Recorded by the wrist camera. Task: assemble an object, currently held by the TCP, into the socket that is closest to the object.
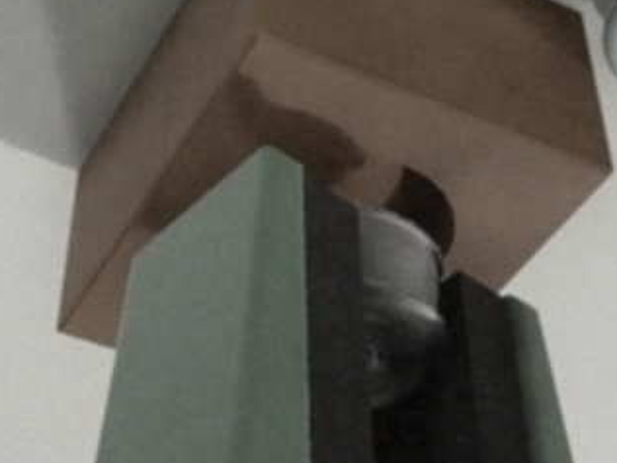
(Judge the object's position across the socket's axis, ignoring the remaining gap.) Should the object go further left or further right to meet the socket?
right
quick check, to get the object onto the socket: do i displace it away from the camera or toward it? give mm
away from the camera, 3.6 mm
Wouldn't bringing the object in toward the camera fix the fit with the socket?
No
